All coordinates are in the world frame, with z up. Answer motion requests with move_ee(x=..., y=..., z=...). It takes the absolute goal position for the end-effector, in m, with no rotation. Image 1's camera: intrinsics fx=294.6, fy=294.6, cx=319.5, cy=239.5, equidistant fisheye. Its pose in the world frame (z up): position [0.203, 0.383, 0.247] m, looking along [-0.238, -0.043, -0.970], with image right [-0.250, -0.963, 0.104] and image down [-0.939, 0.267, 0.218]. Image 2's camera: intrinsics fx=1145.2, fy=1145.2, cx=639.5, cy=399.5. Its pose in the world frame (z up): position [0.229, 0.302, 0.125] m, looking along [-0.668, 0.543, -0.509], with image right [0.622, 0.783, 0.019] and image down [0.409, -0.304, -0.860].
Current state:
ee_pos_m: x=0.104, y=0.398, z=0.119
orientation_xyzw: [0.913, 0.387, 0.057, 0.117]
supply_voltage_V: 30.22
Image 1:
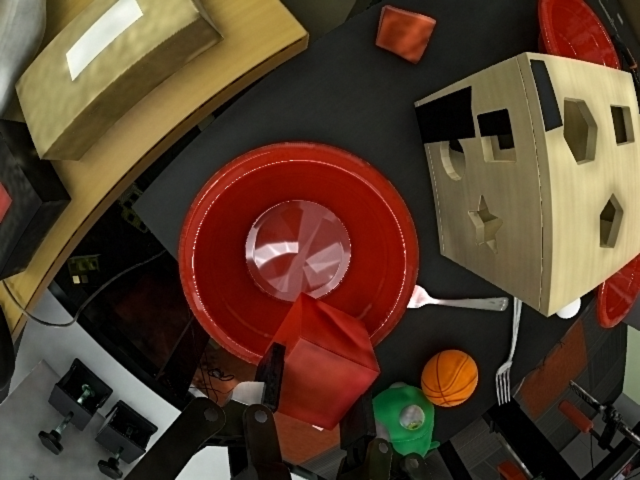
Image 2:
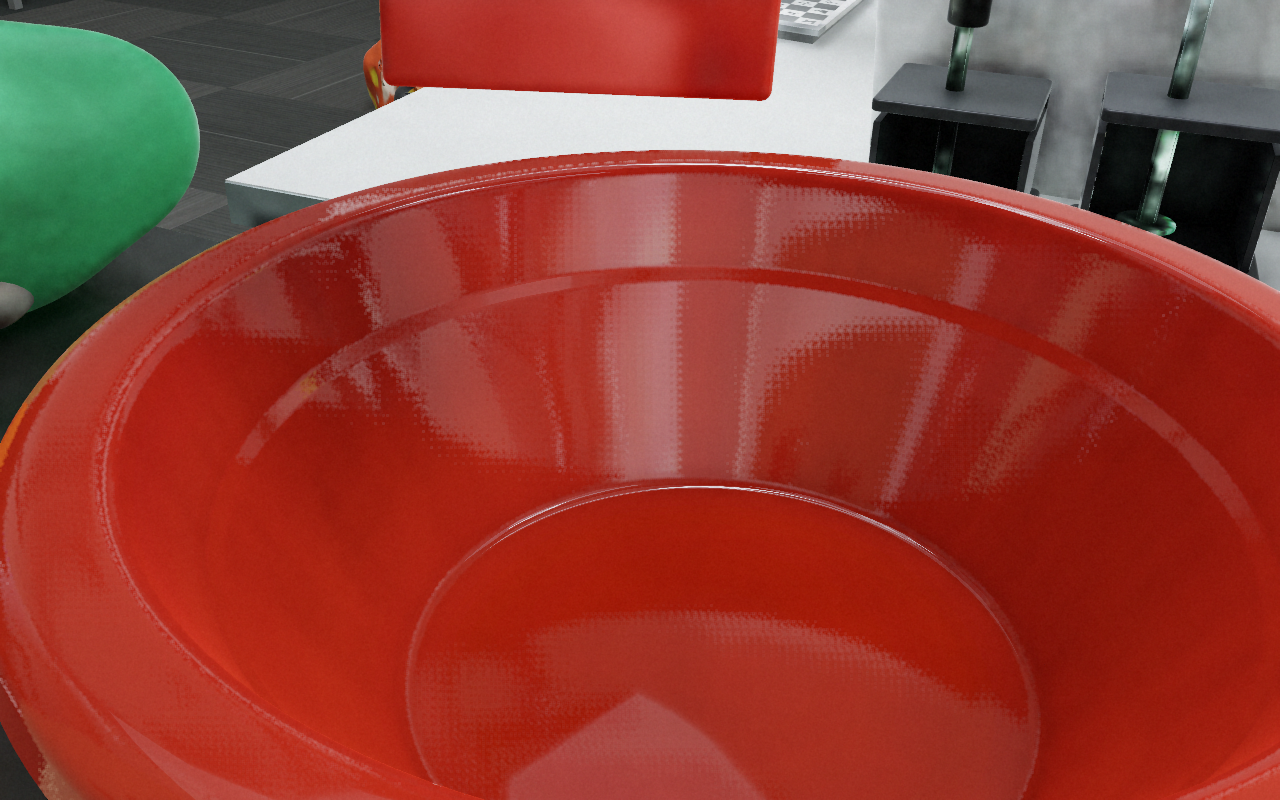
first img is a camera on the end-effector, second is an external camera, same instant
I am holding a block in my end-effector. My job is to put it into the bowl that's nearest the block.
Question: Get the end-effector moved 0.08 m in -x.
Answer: move_ee(x=0.024, y=0.398, z=0.119)
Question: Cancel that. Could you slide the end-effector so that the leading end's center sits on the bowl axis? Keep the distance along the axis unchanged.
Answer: move_ee(x=0.136, y=0.396, z=0.119)
